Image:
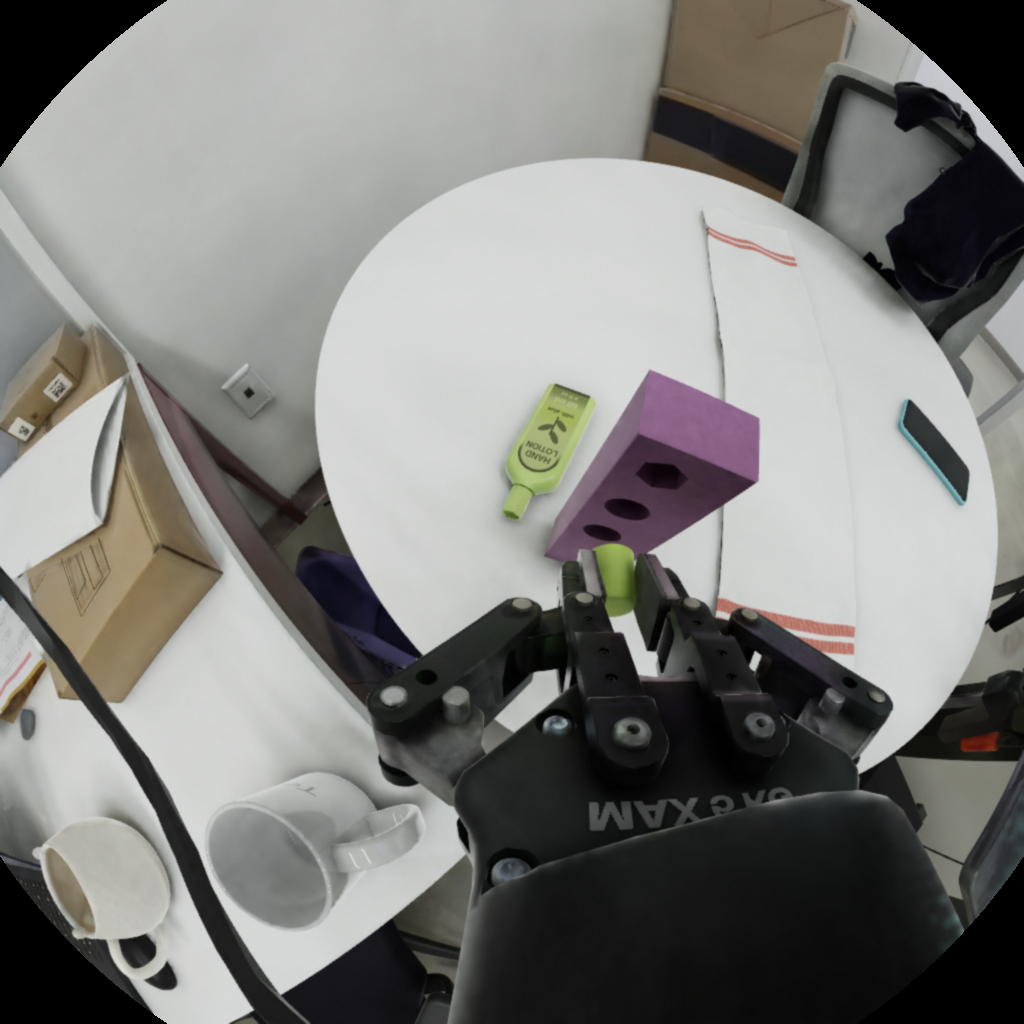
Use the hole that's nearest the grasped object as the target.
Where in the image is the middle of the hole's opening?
(627, 509)
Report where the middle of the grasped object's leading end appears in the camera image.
(610, 556)
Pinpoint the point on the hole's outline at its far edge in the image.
(624, 518)
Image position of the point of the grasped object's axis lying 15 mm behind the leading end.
(612, 587)
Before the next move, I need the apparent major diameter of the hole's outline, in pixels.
46
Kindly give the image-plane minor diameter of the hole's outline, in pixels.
19
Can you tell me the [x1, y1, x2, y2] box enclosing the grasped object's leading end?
[587, 543, 633, 568]
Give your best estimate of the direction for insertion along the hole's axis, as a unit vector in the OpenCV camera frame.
[0.30, -0.89, 0.34]
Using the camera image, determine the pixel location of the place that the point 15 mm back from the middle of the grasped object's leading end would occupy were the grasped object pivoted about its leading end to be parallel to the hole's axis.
(602, 590)
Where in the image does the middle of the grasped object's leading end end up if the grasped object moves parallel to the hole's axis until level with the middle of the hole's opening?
(622, 505)
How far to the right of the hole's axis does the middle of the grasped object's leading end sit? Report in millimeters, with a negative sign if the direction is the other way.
-2.5
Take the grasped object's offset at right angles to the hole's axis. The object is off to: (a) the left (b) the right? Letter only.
a
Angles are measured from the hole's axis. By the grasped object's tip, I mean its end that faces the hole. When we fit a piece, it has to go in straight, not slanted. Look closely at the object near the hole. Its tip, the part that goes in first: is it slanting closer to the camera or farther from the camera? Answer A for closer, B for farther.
B
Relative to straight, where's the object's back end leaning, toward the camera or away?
It's leaning toward the camera.
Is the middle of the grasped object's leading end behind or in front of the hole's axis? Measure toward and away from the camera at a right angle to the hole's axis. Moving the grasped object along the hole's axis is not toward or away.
In front
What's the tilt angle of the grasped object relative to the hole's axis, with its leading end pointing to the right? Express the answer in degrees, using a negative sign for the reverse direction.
-15.0
